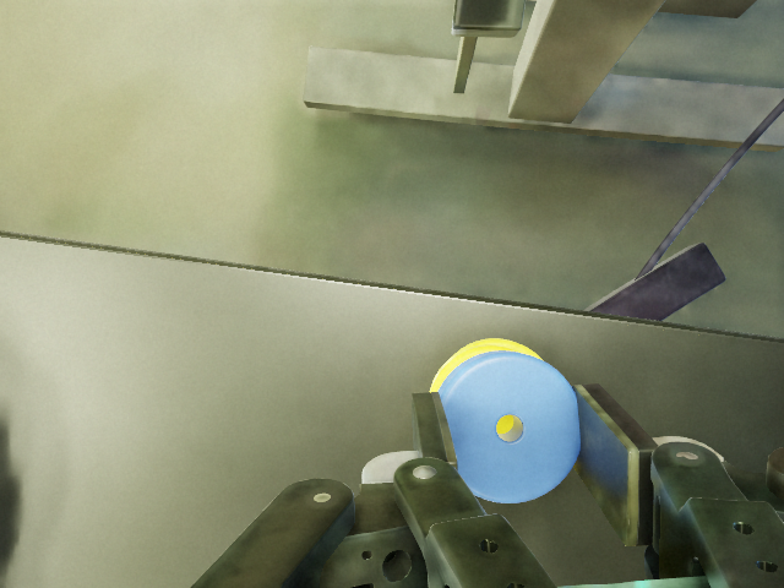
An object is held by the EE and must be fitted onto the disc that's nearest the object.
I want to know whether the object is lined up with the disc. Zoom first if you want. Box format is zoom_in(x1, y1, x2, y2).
zoom_in(380, 290, 630, 540)
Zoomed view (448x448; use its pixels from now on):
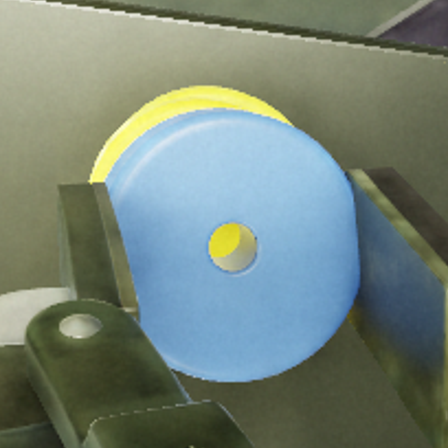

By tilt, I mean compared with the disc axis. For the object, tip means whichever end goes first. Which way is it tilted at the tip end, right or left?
left
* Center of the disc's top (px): (201, 214)
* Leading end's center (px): (217, 234)
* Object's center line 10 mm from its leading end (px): (232, 246)
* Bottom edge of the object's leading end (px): (218, 363)
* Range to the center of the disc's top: 19.5 cm
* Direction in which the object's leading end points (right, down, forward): [-0.04, 0.03, 1.00]
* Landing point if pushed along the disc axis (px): (204, 214)
